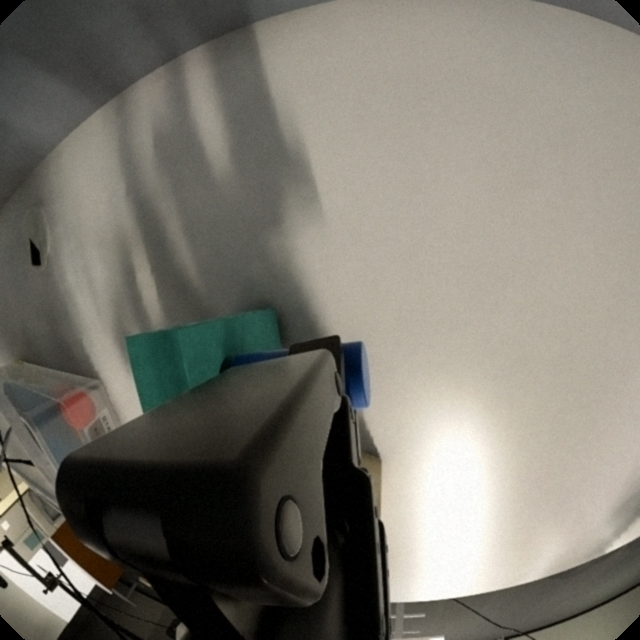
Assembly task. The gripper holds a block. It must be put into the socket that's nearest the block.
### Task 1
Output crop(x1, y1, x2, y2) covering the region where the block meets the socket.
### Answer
crop(130, 250, 370, 490)
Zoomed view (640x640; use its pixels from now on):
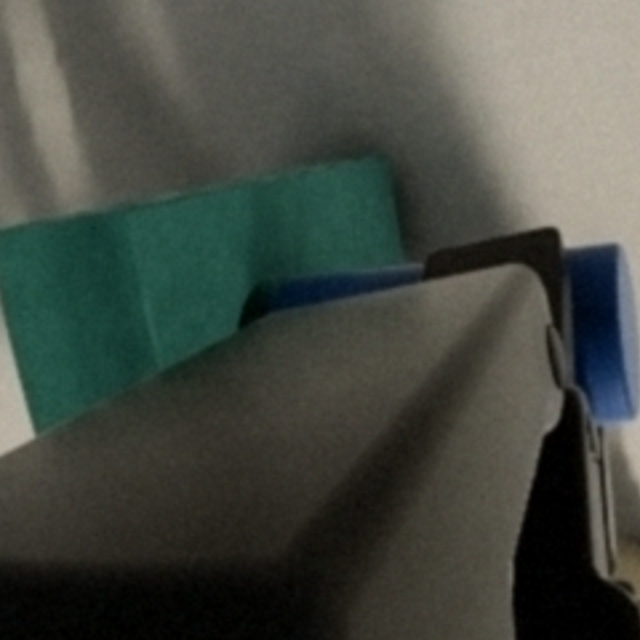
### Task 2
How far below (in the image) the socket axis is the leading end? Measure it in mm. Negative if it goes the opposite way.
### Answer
-0.1
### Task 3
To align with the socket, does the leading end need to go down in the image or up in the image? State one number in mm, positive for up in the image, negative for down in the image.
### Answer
-0.1
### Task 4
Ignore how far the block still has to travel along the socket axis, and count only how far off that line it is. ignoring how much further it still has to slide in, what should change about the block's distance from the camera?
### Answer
make it closer
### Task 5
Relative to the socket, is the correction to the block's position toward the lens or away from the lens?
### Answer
Toward the lens
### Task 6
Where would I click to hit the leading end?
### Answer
[300, 356]
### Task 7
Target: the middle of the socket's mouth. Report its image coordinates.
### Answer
[282, 358]
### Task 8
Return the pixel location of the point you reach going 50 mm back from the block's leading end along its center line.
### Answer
[570, 337]
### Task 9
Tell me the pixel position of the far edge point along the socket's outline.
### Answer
[321, 356]
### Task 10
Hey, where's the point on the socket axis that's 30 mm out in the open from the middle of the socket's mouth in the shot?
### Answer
[435, 349]
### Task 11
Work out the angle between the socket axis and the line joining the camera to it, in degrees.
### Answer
59°
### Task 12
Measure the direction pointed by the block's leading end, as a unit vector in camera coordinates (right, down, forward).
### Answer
[-0.96, 0.13, 0.24]
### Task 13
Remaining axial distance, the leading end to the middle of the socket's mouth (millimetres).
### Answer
2.6 mm
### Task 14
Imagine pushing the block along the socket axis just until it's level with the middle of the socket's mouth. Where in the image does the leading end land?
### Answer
[288, 357]
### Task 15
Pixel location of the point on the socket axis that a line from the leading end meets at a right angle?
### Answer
[295, 357]
